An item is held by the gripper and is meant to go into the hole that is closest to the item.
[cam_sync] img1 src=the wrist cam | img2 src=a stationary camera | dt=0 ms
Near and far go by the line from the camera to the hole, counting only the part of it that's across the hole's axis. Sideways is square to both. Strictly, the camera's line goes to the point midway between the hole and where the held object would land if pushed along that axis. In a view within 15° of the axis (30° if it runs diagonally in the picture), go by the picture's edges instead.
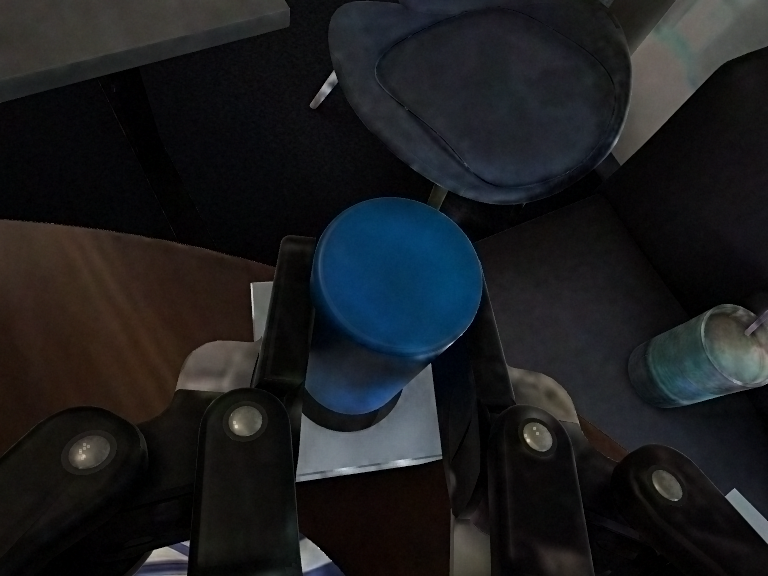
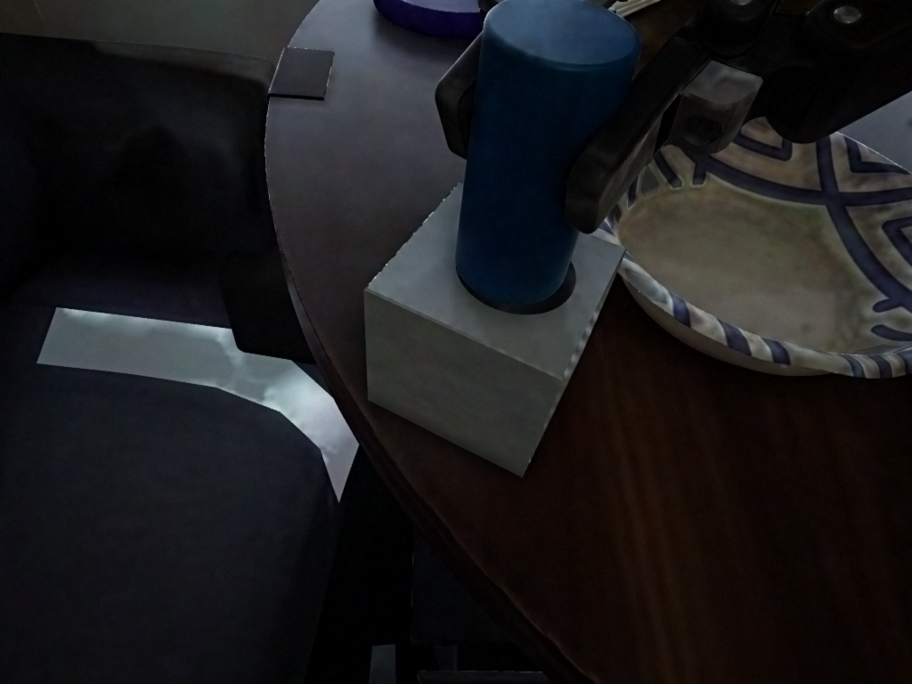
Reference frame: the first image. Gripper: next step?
Move the item 2.5 mm towards the camera. Then push it straight in.

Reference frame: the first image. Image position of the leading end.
(351, 360)

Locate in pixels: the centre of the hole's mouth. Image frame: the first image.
(346, 370)

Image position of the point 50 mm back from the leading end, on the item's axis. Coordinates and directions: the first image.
(389, 291)

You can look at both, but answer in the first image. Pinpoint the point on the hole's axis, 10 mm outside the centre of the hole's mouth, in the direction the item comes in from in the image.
(351, 361)

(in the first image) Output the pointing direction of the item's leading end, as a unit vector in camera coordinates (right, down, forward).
[-0.19, 0.37, 0.91]

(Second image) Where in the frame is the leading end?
(510, 264)

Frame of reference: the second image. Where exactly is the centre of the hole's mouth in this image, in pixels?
(516, 269)

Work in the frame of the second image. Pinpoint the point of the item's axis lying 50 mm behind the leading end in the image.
(552, 80)

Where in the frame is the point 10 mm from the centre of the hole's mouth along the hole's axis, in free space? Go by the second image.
(523, 240)

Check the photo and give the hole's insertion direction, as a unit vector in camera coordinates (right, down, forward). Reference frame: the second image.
[-0.09, 0.62, 0.78]

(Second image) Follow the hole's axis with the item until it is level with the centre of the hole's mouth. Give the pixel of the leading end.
(508, 271)

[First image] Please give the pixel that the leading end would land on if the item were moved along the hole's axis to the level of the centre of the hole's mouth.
(350, 362)
